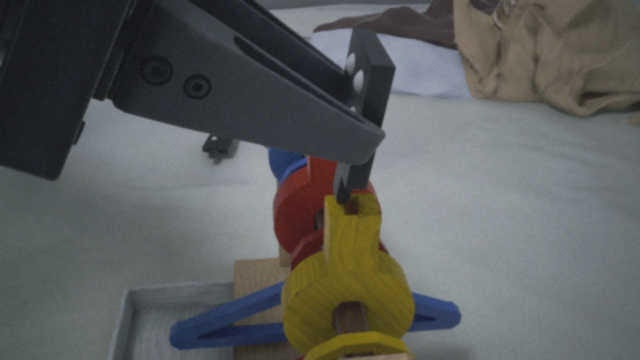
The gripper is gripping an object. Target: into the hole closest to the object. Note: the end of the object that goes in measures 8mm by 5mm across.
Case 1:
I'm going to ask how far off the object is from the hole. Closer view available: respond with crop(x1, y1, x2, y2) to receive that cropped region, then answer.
crop(270, 140, 370, 240)
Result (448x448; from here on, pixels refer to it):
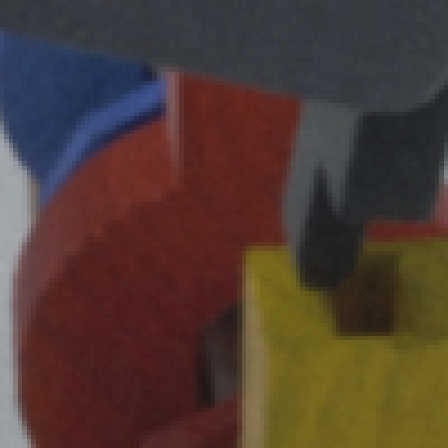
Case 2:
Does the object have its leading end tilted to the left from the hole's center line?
Yes
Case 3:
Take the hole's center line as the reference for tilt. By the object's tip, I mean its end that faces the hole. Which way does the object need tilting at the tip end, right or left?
Right
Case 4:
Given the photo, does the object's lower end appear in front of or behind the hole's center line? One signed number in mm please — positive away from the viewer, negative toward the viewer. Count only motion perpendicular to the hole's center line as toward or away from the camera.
1.1
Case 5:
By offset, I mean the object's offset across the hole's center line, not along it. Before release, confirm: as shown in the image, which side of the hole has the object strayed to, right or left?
Left
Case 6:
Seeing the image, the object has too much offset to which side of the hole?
The left
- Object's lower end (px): x=313, y=269
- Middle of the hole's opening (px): x=370, y=292
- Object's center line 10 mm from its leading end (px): x=335, y=163
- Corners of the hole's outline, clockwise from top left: x=315, y=258, x=403, y=253, x=426, y=328, x=335, y=334
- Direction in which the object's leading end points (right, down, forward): [-0.15, 0.82, 0.55]
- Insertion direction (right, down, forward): [-0.01, 0.83, 0.56]
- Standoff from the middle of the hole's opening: 1.2 mm
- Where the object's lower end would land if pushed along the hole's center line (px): x=312, y=282
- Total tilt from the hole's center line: 8°
